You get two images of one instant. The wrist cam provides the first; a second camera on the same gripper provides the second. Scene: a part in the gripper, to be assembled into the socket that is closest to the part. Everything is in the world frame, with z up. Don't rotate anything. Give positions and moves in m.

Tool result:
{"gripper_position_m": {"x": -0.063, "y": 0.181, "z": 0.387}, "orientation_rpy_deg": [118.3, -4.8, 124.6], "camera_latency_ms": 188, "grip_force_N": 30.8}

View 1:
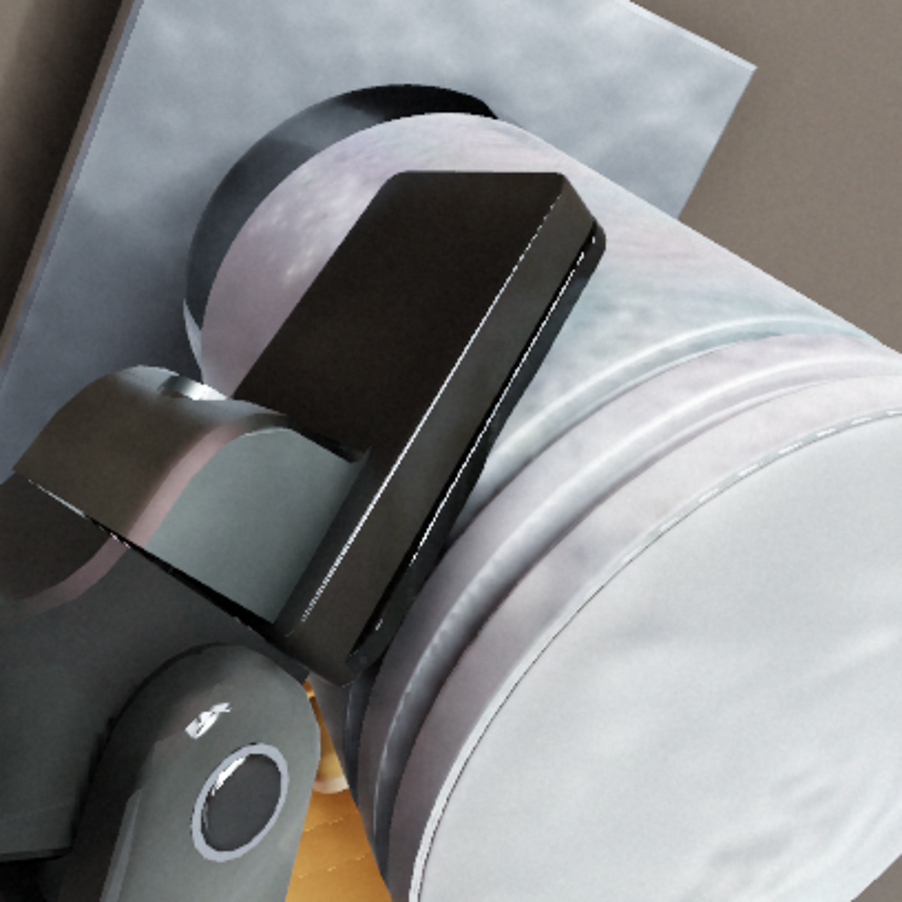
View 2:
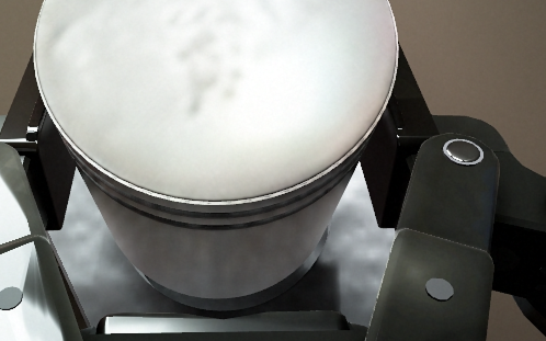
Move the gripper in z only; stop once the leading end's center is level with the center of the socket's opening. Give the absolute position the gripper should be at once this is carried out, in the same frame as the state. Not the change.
{"x": -0.063, "y": 0.181, "z": 0.374}
